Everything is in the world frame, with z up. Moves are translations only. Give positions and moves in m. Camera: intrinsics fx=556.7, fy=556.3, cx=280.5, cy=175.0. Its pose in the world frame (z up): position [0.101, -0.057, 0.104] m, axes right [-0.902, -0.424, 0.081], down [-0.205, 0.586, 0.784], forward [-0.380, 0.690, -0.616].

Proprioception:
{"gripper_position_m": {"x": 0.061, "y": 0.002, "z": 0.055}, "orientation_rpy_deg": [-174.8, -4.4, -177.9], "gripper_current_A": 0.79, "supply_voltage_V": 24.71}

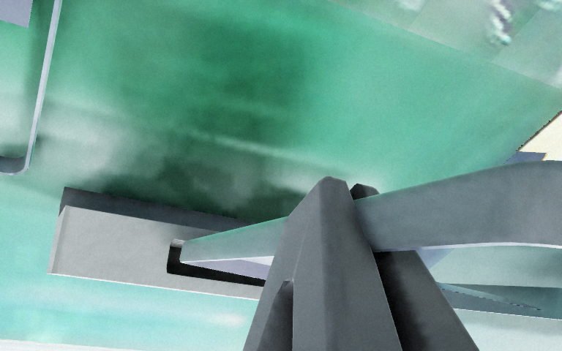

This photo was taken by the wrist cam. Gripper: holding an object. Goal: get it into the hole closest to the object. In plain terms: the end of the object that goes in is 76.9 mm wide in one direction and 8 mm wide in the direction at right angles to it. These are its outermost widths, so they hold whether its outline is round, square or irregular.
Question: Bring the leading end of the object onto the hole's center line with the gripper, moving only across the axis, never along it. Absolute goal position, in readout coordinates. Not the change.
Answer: {"x": 0.061, "y": 0.002, "z": 0.055}
